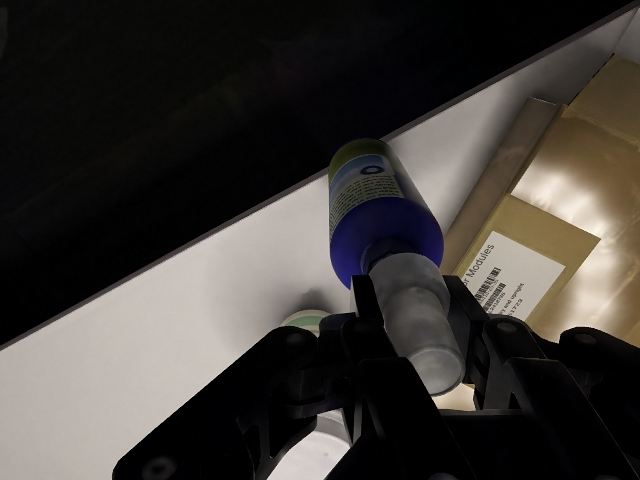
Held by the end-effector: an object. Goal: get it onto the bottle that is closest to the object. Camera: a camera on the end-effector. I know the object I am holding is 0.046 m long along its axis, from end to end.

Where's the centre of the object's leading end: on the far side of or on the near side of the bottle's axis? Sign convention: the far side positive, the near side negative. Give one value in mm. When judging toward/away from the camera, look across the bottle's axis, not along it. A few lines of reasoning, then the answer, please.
Leading end at [403, 286], bottle at [394, 276]
Gap along the axis ≈ 12.7 mm
Pushed straight on, it lands at [398, 270]
Its miss has a component of 4.4 px to the near side
Scale that way ≈ 2.2 px/mm
Offset = 4.4 / 2.2 = 2.0 mm
Final answer: -2.0
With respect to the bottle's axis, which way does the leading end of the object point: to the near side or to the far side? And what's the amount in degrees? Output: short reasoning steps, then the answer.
If it were straight, the object would be seen about 32° from end-on
It's seen about 34° from end-on
Its back end leans 34 - 32 = 2° to the far side, so its leading end points to the near side
Final answer: 2 degrees to the near side
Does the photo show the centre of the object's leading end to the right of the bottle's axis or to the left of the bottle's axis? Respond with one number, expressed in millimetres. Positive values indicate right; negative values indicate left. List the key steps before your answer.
Leading end at [403, 286], bottle at [394, 276]
Gap along the axis ≈ 12.7 mm
Pushed straight on, it lands at [398, 270]
Its miss has a component of 5.7 px right
Scale that way ≈ 2.54 px/mm
Offset = 5.7 / 2.54 = 2.2 mm
Final answer: +2.2
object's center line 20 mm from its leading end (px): [414, 318]
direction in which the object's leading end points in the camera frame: [-0.01, -0.44, 0.90]
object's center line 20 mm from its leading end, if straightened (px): [413, 317]
